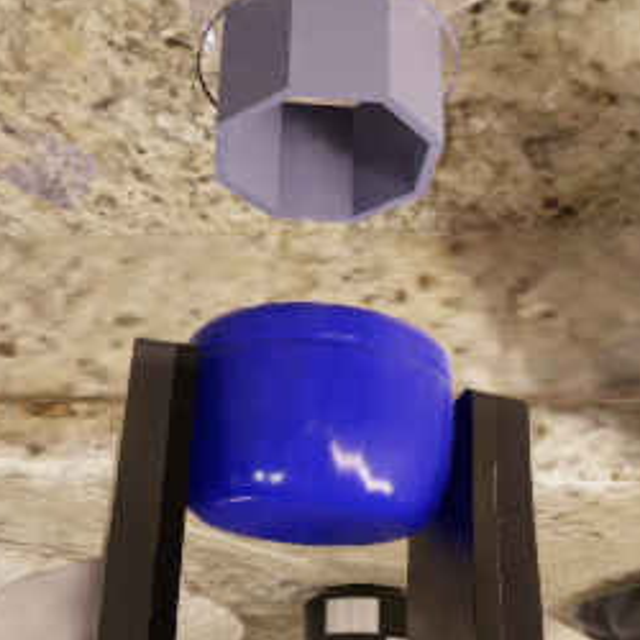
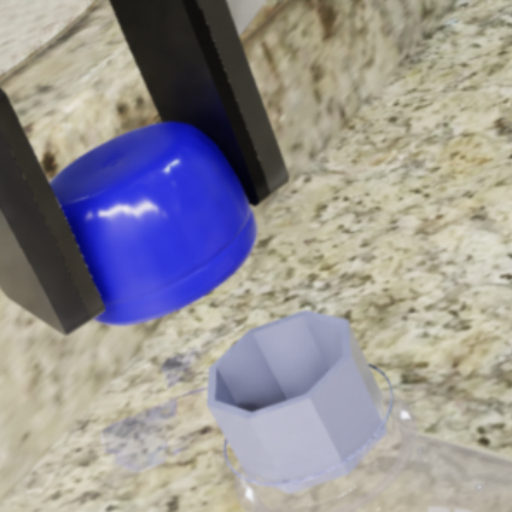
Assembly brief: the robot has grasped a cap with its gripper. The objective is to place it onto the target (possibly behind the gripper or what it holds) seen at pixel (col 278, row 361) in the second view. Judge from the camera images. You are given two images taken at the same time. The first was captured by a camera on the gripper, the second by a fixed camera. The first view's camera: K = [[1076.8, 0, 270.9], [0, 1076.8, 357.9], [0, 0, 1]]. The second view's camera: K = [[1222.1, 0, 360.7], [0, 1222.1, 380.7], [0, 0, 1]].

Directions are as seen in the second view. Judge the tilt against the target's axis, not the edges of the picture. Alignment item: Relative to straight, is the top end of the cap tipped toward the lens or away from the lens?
The top end is tipped 4° away from the lens.

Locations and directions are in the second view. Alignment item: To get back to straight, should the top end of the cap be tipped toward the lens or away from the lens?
The top end should be tipped 4° toward the lens.

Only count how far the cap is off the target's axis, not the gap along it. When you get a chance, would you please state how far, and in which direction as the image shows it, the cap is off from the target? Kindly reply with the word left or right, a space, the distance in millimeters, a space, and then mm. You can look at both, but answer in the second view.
left 8.2 mm

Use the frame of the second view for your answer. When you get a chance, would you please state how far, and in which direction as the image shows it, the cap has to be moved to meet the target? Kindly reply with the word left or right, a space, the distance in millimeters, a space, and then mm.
right 8.2 mm

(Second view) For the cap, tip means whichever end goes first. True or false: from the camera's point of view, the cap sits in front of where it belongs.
False

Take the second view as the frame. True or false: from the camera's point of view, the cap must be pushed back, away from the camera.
False

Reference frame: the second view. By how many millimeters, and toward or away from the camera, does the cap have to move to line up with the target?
12.4 mm toward the camera.
